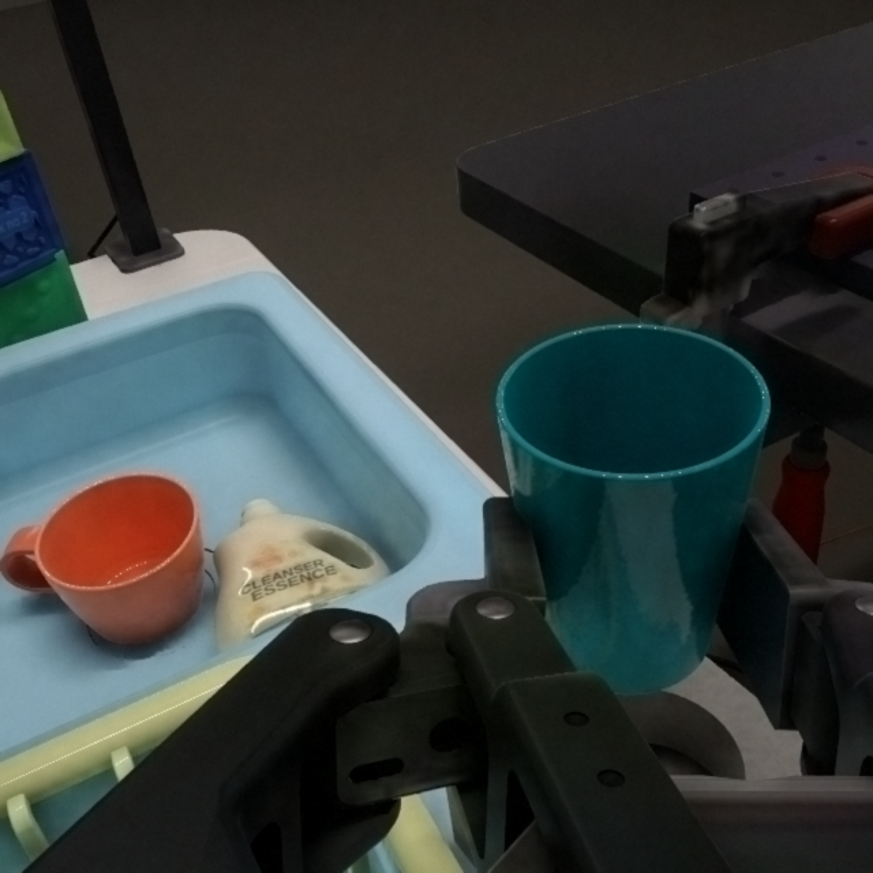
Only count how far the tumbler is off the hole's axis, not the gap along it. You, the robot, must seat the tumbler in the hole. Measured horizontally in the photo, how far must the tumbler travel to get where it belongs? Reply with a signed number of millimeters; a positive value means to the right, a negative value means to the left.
+5.0 mm
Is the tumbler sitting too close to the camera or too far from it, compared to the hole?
Too far
